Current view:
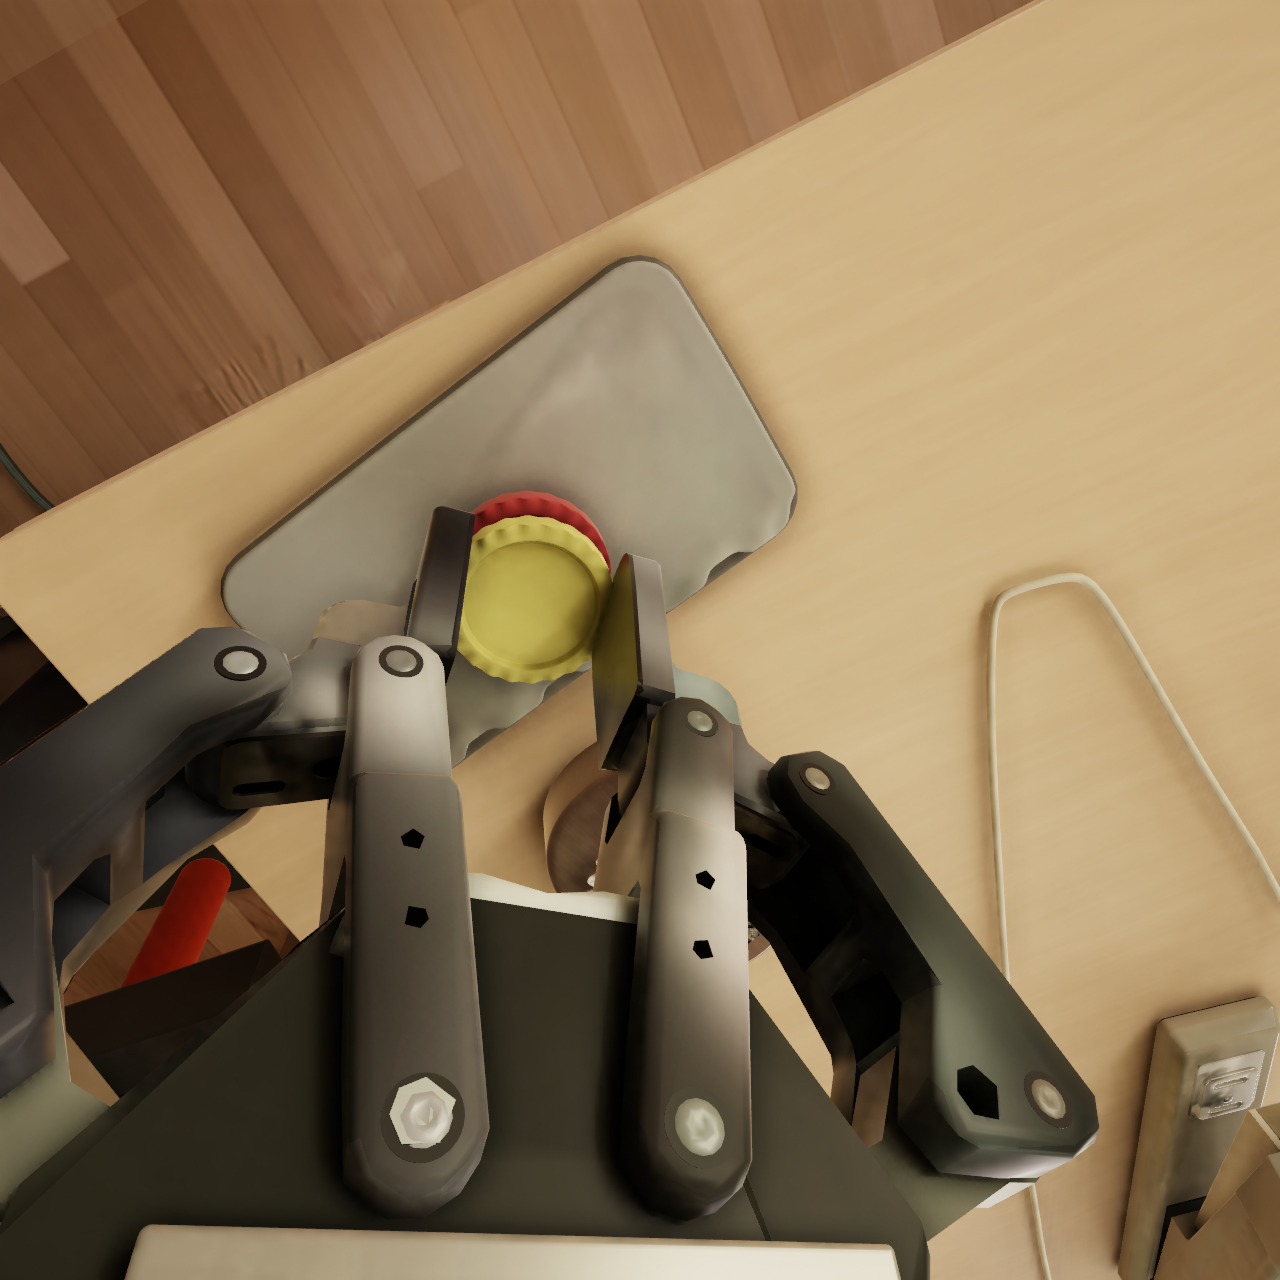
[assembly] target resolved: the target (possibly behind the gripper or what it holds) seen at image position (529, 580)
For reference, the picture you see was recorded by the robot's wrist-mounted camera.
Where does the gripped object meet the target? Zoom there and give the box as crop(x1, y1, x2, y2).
crop(420, 460, 730, 770)
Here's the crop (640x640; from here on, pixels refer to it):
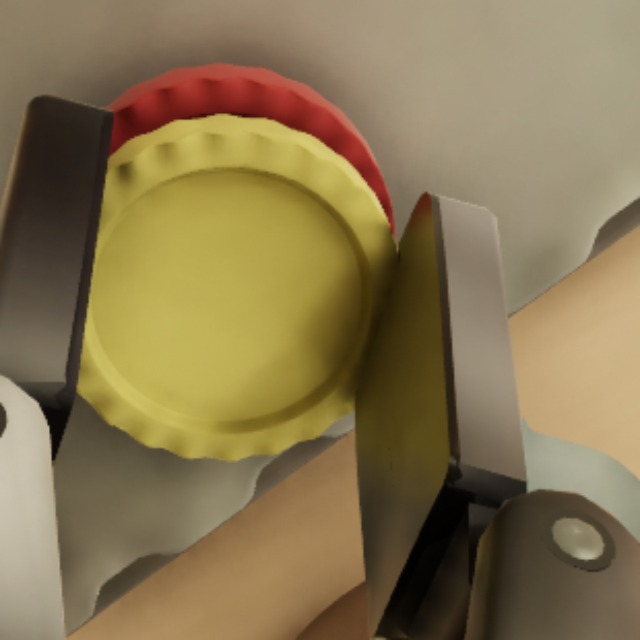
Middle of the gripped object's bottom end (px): (225, 280)
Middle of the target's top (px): (225, 248)
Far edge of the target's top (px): (241, 405)
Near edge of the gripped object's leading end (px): (208, 113)
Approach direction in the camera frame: [-0.15, -0.40, 0.90]
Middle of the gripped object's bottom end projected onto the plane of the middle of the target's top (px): (224, 273)
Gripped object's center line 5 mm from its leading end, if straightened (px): (227, 299)

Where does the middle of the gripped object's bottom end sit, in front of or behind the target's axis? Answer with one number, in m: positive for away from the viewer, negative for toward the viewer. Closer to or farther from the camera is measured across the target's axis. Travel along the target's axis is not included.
0.0024

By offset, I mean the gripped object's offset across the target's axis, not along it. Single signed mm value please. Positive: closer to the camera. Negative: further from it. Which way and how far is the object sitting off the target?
-2.4
